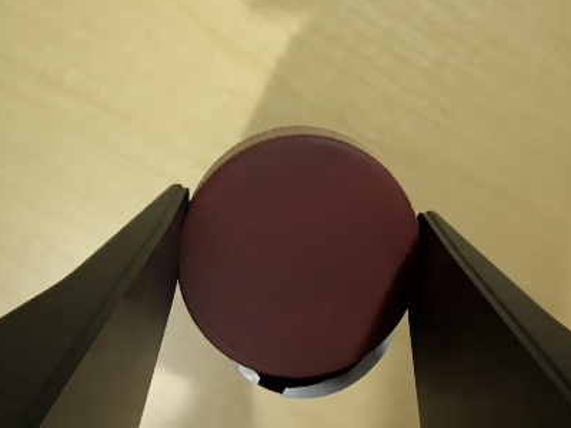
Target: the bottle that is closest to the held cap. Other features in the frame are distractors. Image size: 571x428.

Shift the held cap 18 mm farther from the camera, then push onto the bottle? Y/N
No. Tilt the held cap's tail end 3 degrees farther from the camera, pivoting on its leading end. Then make that move, and slide it straight on.
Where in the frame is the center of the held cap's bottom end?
[298, 238]
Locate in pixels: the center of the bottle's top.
[308, 311]
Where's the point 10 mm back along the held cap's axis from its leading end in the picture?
[301, 255]
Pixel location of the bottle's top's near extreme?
[294, 222]
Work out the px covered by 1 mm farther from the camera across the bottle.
4.9
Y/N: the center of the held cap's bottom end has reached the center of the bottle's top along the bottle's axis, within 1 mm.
no
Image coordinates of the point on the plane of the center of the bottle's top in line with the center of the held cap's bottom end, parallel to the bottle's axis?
[296, 223]
